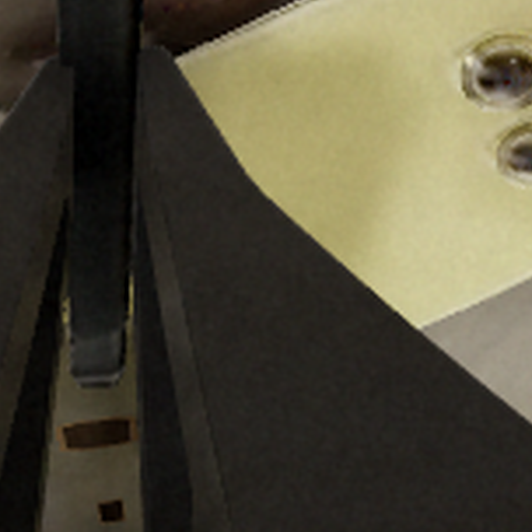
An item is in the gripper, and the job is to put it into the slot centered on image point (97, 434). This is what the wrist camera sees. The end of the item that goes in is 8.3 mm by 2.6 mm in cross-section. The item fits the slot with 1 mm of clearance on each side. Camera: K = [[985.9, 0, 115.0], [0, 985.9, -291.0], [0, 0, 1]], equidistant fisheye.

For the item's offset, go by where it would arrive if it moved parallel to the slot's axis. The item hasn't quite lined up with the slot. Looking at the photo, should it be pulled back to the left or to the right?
It should be pulled back to the left.
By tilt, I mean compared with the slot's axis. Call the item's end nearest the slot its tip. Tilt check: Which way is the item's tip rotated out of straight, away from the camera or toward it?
The tip is rotated 3.6° toward the camera.
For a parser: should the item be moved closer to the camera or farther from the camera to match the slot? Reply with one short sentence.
It should be moved closer to the camera.
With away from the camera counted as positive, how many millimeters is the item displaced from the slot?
6.6 mm
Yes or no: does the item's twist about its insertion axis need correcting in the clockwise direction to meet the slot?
No
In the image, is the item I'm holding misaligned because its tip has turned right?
No
